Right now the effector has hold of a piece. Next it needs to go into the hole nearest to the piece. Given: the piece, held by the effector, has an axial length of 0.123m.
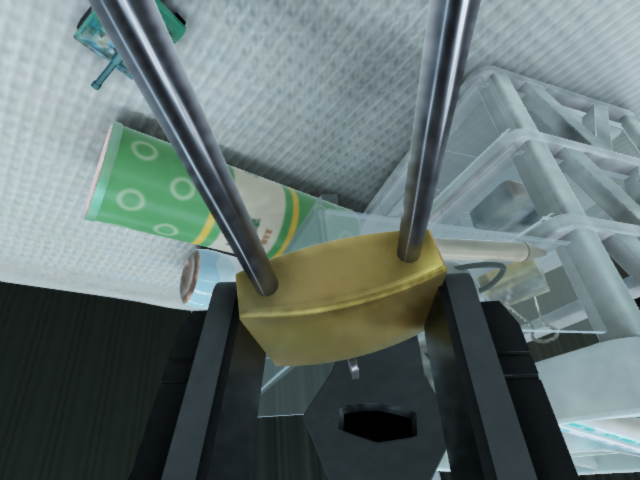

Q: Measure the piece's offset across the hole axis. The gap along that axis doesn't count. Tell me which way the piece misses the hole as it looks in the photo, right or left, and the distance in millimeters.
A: Left, 7 millimeters

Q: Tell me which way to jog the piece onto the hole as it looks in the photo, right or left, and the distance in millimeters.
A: Right, 7 millimeters

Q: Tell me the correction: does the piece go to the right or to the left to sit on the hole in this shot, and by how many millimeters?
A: To the right, 7 millimeters

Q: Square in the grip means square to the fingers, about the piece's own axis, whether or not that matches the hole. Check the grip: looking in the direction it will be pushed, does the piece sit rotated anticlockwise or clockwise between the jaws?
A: It sits rotated anticlockwise between the jaws.

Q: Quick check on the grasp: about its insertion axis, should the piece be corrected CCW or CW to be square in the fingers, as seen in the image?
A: CW

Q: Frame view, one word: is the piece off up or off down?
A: up

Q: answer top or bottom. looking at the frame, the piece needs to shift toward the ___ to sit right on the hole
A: bottom
